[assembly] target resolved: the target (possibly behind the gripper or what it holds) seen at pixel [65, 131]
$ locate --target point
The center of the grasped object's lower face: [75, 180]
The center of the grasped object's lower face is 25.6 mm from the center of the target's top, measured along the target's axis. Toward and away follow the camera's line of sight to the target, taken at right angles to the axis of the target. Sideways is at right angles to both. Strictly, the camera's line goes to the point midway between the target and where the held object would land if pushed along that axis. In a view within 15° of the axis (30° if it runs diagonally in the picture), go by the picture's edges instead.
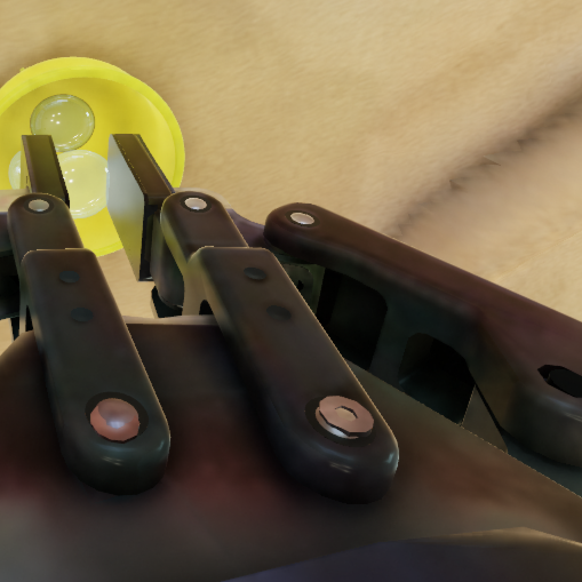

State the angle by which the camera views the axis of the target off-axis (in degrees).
25
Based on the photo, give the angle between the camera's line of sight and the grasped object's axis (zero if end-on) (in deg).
30
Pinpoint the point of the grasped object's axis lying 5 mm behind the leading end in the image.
[78, 189]
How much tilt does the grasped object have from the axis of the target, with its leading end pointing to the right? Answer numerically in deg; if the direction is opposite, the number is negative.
0
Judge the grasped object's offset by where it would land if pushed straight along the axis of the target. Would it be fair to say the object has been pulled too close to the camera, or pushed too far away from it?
pushed
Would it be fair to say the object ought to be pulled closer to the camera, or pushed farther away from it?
pulled
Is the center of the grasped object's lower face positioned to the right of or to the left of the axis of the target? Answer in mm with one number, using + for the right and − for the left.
-1.8
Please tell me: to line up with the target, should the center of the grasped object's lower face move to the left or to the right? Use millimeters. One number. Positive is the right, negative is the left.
1.8
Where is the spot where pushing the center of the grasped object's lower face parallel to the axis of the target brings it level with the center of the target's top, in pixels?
[62, 141]
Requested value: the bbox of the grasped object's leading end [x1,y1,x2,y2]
[38, 147, 112, 211]
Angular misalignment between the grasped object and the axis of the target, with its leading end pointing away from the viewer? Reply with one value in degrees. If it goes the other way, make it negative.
0
